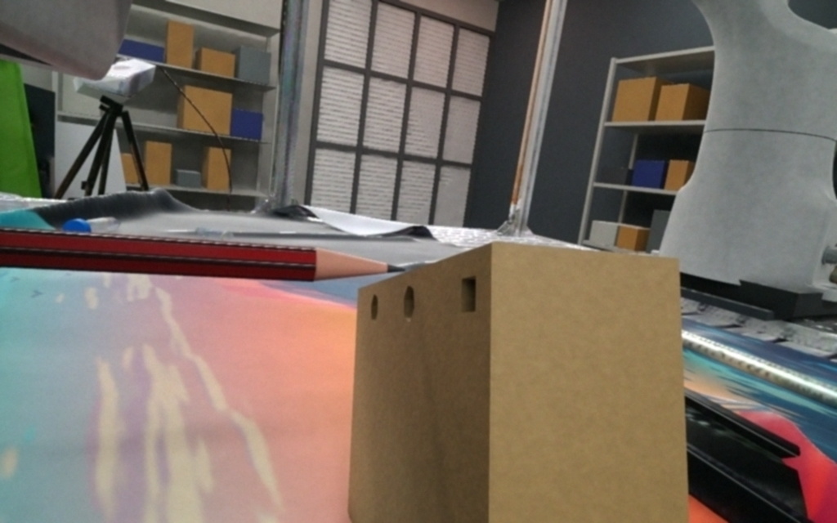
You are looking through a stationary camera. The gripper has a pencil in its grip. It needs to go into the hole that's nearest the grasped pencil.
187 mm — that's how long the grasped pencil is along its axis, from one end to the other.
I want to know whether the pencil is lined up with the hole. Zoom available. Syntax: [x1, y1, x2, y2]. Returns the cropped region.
[250, 150, 460, 360]
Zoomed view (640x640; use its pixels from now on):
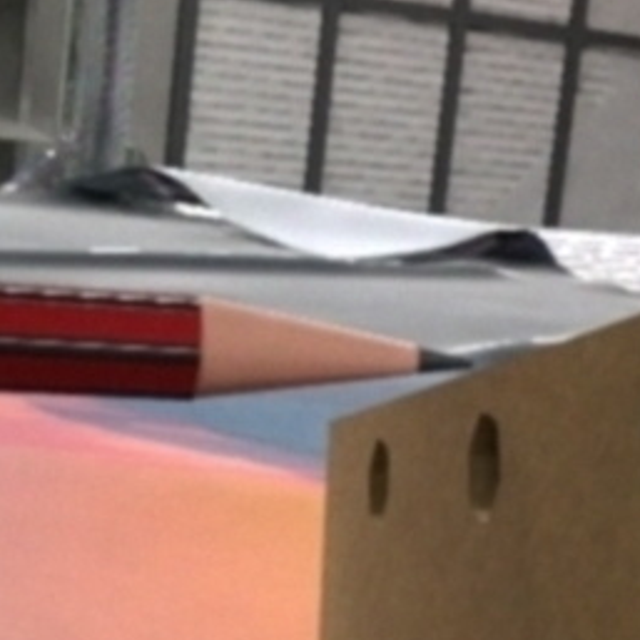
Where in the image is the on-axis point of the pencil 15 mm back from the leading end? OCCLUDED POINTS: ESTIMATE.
[255, 351]
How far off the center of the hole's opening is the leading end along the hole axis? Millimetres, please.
1.7 mm
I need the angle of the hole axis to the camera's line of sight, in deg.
73 degrees
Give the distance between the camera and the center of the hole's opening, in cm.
11.1 cm
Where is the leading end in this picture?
[472, 363]
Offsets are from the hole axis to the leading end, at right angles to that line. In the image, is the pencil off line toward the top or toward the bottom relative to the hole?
Toward the top
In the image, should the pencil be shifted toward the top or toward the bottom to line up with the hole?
Toward the bottom
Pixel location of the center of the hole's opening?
[483, 466]
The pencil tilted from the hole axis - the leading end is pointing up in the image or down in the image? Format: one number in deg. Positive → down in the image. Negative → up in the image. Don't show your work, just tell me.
-1
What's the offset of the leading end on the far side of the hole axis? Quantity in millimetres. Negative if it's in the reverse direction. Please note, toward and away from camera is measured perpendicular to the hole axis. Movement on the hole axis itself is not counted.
-1.7
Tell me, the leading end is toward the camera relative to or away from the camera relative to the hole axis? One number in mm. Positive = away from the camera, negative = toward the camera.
-1.7
